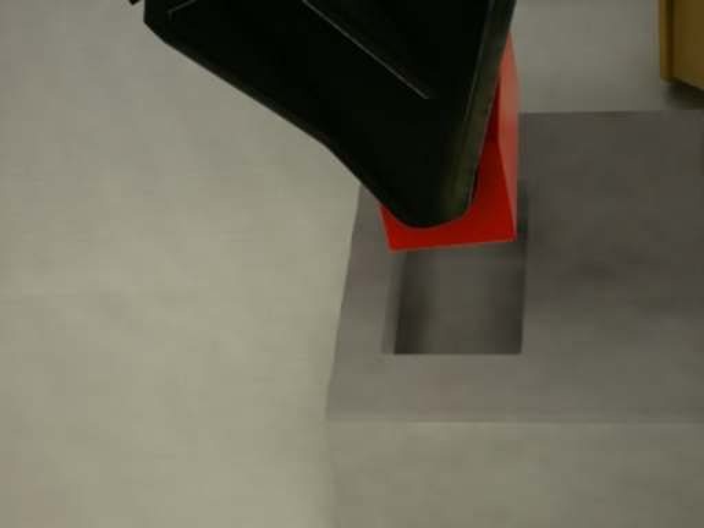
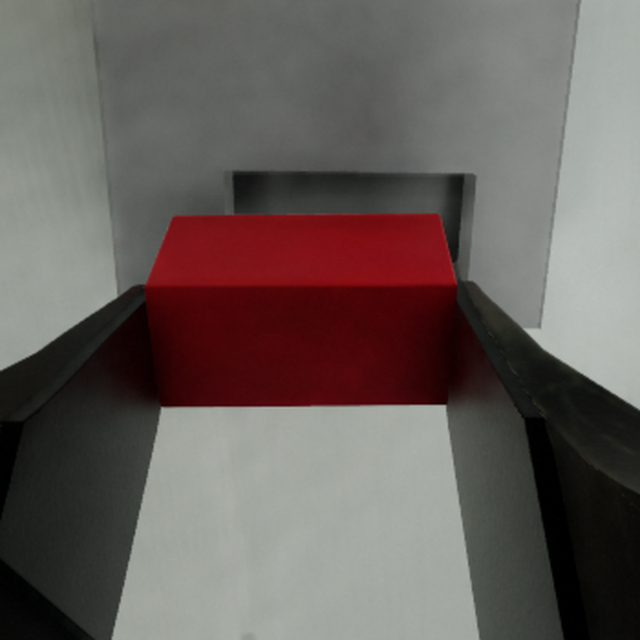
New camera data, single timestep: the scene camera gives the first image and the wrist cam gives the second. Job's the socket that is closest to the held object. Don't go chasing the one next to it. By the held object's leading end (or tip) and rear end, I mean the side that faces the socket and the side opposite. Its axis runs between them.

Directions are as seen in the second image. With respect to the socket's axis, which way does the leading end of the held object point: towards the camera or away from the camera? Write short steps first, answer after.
If it were straight, the held object would be seen about 26° from end-on
It's seen about 31° from end-on
Its rear end leans 31 - 26 = 5° away from the camera, so its leading end points towards the camera
=> Towards
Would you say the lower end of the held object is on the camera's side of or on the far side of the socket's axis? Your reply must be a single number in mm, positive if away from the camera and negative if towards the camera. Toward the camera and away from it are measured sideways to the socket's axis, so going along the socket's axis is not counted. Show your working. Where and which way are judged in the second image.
The second image: leading end at [307, 270], socket at [348, 233]
The first image: leading end at [457, 165], socket at [458, 263]
Let g be the gap along the axis, d the offset away from the second image's camera, and s the offset to the right in the second image
s ≈ -8.3 mm
In the second image it looks 6.8 mm out along the axis: 0.4 g + 0.92 d + 0.05 s = 6.8
In the first image it looks 19.8 mm out along the axis: 0.74 g + 0.08 d - 0.67 s = 19.8
Solving: g = 19.3 mm, d = -0.5 mm
=> -0.5
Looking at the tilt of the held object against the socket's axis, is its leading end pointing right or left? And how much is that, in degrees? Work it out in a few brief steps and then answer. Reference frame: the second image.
Leading end at [307, 270]
20 mm back along its center line: [303, 330]
If it were straight, that would be at [304, 321]
The difference has a component of 0.1 px left
At about 5.86 px/mm, that's 0.1 / 5.86 = 0.0 mm
Its rear end leans asin(0.0 / 20) = 0° that way
=> 0°
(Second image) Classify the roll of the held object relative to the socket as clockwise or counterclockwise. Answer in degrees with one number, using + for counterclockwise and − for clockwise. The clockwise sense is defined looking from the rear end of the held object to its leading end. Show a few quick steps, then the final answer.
Across its leading end, its midline runs from [177, 271] to [437, 268]
Matched to the socket, that would run from [177, 268] to [437, 271]
So it's rolled about 1° counterclockwise
=> 1
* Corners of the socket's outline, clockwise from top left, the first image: [402, 181], [530, 180], [521, 354], [380, 354]
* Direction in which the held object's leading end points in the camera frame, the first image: [0.19, 0.73, 0.65]
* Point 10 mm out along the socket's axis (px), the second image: [349, 252]
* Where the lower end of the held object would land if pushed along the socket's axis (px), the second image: [310, 230]
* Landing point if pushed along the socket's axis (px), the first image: [463, 236]
